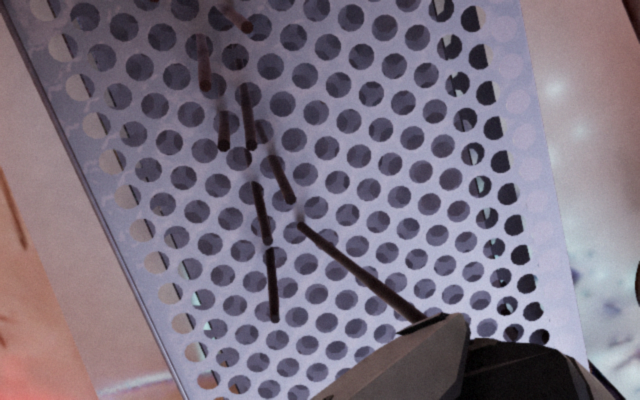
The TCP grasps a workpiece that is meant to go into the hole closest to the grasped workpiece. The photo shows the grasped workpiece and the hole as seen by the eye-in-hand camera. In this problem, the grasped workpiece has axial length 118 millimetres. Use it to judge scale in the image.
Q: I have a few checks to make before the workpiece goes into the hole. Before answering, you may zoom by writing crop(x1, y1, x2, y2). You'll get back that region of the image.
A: crop(250, 180, 360, 290)
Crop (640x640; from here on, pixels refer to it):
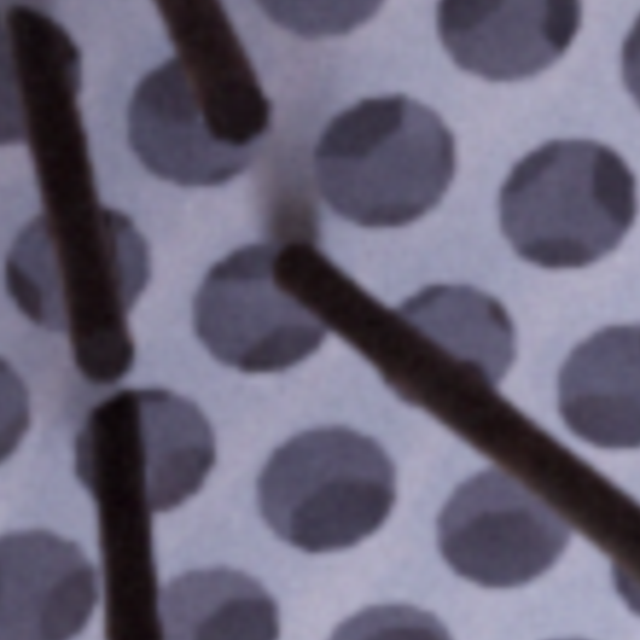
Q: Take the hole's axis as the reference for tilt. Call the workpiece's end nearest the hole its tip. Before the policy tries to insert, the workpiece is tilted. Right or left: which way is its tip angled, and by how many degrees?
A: Left, 9 degrees
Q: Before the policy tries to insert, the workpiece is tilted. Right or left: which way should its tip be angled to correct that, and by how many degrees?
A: Right, 9 degrees
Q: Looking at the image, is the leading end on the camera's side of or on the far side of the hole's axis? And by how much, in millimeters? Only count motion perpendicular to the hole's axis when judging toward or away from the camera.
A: Camera's side, 1.9 mm
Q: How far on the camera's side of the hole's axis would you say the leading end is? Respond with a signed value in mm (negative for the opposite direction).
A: 1.9
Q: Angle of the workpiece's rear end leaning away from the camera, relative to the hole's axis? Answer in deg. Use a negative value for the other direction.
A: -9
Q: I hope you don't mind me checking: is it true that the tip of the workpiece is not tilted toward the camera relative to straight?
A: Yes
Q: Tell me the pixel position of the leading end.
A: (298, 270)
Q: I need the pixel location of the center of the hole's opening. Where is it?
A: (264, 308)
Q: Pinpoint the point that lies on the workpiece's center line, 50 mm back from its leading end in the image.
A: (565, 481)
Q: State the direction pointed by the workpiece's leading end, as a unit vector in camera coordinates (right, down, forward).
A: [-0.26, -0.15, 0.95]
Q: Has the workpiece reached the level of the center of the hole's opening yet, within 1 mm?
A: Yes
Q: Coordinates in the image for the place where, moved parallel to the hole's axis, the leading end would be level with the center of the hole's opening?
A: (296, 264)
